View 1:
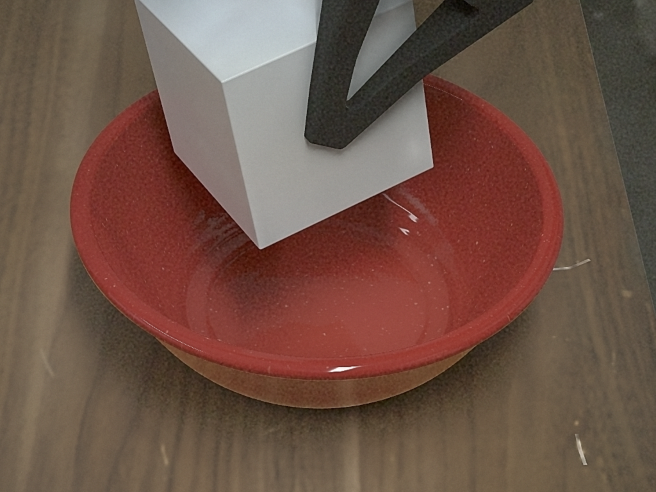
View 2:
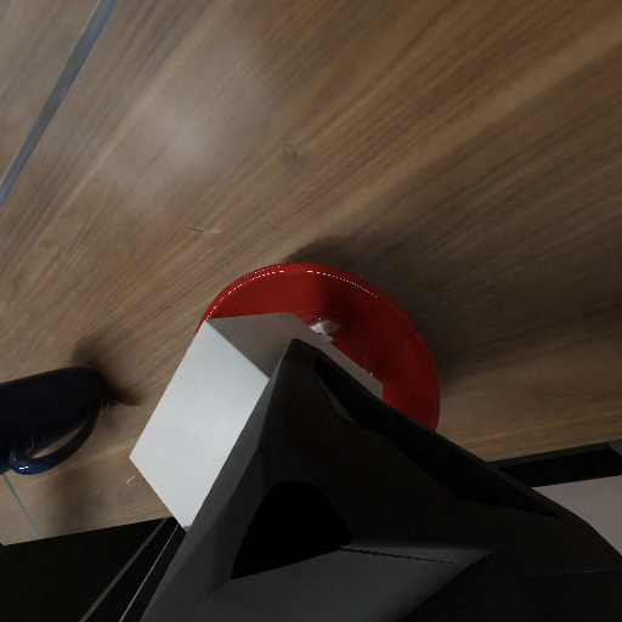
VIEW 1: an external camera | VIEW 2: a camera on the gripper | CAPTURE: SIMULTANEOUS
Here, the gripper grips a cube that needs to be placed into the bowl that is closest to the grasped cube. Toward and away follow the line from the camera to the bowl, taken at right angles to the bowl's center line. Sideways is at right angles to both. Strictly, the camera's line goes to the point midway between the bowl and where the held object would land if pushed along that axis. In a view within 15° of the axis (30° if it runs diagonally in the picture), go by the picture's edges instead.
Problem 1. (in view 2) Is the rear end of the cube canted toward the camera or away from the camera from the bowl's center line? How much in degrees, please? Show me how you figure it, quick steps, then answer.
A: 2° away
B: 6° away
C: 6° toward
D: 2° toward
Leading end at [302, 388]
10 mm back along its center line: [295, 394]
If it were straight, that would be at [296, 397]
The difference has a component of 1.6 px toward the camera
At about 1.53 px/mm, that's 1.6 / 1.53 = 1.0 mm
Its rear end leans asin(1.0 / 10) = 6° that way, so its leading end points away from the camera
Final answer: C
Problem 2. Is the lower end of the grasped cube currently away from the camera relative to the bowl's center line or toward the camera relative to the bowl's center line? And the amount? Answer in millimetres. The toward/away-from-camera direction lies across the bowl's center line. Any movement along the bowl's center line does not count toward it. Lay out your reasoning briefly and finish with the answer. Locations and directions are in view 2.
View 2: leading end at [302, 388], bowl at [296, 395]
View 1: leading end at [300, 159], bowl at [318, 194]
Let g be the gap along the axis, d the offset away from view 2's camera, and s the offset to the right in view 2
s ≈ 0.4 mm
In view 2 it looks -5.0 mm out along the axis: 0.61 g + 0.79 d = -5.0
In view 1 it looks 11.7 mm out along the axis: 0.76 g - 0.55 d + 0.35 s = 11.7
Solving: g = 6.8 mm, d = -11.6 mm
Final answer: toward, 11.6 mm
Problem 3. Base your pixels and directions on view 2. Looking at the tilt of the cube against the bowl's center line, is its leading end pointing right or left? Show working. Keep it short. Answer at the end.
Leading end at [302, 388]
10 mm back along its center line: [295, 394]
If it were straight, that would be at [296, 397]
The difference has a component of 2.0 px left
At about 1.84 px/mm, that's 2.0 / 1.84 = 1.1 mm
Its rear end leans asin(1.1 / 10) = 6° that way, so its leading end points right
Final answer: right
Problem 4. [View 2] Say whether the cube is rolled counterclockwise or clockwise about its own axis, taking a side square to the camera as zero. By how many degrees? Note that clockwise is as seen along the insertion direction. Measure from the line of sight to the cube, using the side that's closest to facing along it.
counterclockwise, 7°
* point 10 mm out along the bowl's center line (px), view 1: [318, 171]
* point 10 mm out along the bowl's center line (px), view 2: [291, 404]
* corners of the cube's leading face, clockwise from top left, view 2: [289, 311], [383, 384], [314, 465], [238, 391]
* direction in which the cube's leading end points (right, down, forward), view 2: [0.32, -0.04, 0.95]
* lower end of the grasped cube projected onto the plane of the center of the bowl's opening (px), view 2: [305, 382]
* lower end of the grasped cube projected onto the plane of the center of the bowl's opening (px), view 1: [300, 175]
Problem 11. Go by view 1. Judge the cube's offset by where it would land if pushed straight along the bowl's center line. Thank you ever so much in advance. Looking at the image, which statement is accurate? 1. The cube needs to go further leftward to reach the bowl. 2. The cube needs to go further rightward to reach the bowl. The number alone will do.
2
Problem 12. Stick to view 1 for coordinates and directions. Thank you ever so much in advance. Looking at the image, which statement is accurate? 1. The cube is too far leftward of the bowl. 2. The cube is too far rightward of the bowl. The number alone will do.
1
